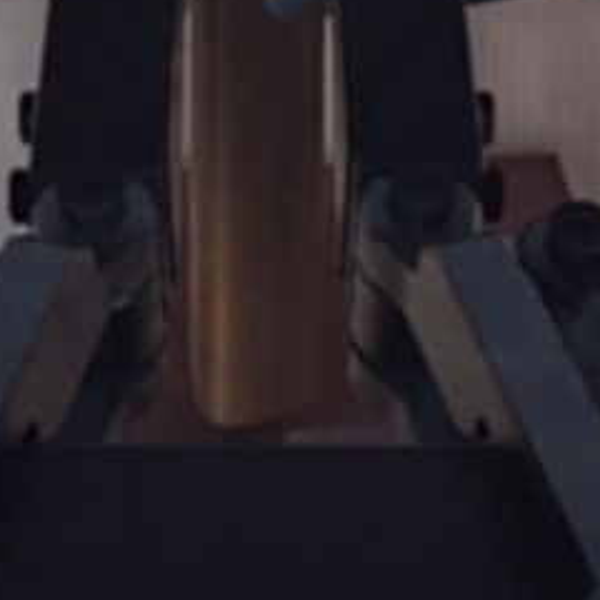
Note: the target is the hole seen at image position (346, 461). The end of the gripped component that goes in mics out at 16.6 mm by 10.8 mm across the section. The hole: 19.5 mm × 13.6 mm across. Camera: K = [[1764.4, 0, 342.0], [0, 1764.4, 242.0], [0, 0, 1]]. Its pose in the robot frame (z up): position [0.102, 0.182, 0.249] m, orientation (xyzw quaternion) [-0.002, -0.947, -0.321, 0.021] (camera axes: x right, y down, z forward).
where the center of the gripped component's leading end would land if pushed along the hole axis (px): (257, 460)
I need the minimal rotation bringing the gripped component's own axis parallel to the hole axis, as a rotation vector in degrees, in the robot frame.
[0, 0, 0]
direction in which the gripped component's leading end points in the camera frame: [-0.03, 0.79, 0.61]
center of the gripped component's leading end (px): (256, 396)
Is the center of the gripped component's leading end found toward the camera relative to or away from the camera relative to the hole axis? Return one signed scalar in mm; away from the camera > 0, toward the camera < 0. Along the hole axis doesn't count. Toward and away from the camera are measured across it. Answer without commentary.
0.0
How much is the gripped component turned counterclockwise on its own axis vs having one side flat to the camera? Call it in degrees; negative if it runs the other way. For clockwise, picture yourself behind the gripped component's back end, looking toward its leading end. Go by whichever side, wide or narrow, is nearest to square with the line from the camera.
22
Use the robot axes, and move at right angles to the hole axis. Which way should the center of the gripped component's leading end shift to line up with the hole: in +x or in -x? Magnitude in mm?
12.2 mm -x
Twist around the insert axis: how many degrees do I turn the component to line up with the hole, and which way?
18°, clockwise
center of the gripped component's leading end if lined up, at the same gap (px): (348, 397)
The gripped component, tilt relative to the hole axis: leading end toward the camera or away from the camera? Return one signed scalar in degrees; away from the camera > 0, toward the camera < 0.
0
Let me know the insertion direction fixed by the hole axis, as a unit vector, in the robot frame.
[0.01, 1.00, 0.00]
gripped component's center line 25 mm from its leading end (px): (256, 248)
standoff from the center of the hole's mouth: 11.9 mm
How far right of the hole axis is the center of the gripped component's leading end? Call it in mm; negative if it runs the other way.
-12.2
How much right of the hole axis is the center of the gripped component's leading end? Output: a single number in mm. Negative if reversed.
-12.2
